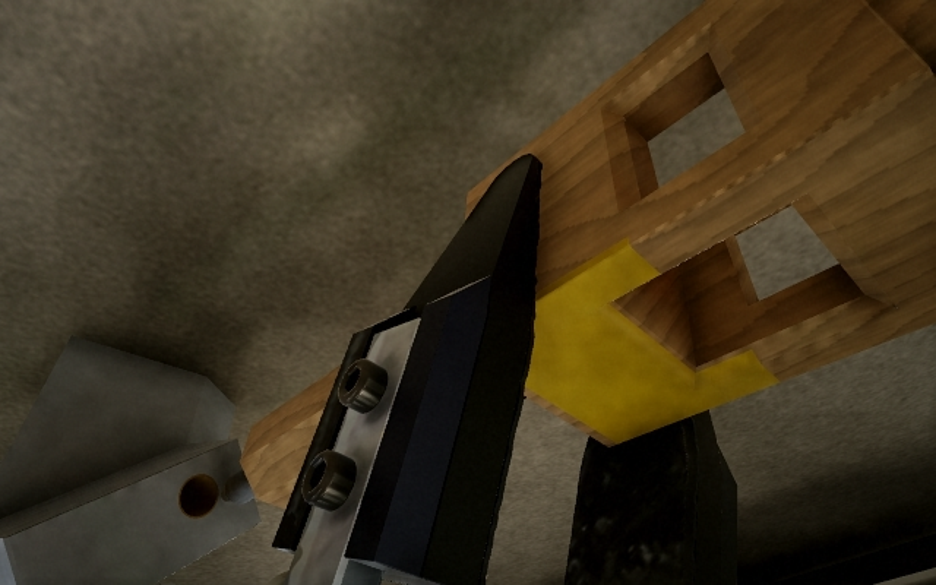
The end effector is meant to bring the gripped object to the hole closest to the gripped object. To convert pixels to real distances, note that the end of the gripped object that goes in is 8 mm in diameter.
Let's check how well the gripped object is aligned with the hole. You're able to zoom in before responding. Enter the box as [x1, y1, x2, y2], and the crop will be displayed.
[150, 415, 320, 585]
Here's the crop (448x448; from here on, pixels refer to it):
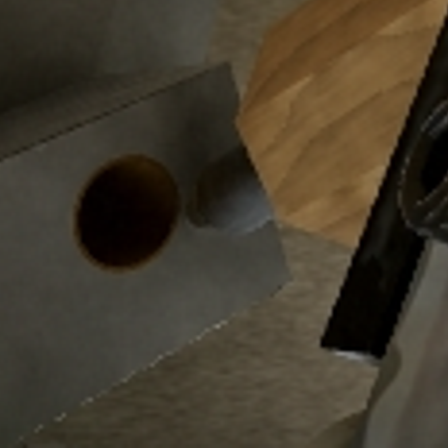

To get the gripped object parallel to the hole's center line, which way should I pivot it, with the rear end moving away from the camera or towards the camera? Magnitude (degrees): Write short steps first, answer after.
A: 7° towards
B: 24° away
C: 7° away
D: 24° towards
Leading end at (205, 209)
30 mm back along its center line: (356, 121)
If it were straight, that would be at (389, 206)
The difference has a component of 31.3 px towards the camera
At about 9.18 px/mm, that's 31.3 / 9.18 = 3.4 mm
Its rear end leans asin(3.4 / 30) = 7° that way, so its leading end points away from the camera
Answer: C

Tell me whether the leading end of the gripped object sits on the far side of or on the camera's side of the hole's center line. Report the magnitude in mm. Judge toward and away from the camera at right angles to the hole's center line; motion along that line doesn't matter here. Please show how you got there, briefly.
Leading end at (205, 209), hole at (127, 213)
Gap along the axis ≈ 2.4 mm
Pushed straight in, it lands at (192, 210)
Its miss has a component of 64.7 px away from the camera
Scale that way ≈ 9.28 px/mm
Offset = 64.7 / 9.28 = 7.0 mm
Answer: Far side, 7.0 mm

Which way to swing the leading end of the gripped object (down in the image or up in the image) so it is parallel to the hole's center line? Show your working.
Leading end at (205, 209)
30 mm back along its center line: (356, 121)
If it were straight, that would be at (389, 206)
The difference has a component of 84.7 px up in the image
At about 11.53 px/mm, that's 84.7 / 11.53 = 7.3 mm
Its rear end leans asin(7.3 / 30) = 14° that way, so its leading end points down in the image
Answer: Up
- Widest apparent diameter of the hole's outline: 111 px
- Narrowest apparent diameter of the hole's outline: 92 px
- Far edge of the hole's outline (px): (174, 212)
